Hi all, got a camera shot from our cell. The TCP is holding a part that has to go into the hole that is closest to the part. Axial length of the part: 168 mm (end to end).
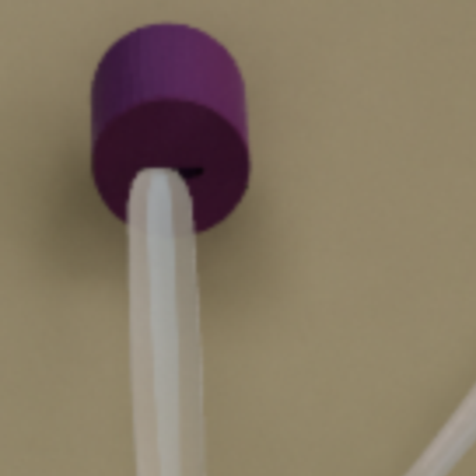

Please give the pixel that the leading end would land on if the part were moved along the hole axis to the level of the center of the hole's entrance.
(157, 148)

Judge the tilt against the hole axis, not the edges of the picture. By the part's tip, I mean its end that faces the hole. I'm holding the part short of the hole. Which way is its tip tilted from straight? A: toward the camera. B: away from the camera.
B

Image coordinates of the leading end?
(158, 169)

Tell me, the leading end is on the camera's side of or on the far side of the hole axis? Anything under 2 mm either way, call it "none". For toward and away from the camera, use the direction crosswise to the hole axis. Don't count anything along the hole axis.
Camera's side

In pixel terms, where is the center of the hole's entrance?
(171, 174)

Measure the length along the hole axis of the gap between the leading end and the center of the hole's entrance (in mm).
4.7 mm
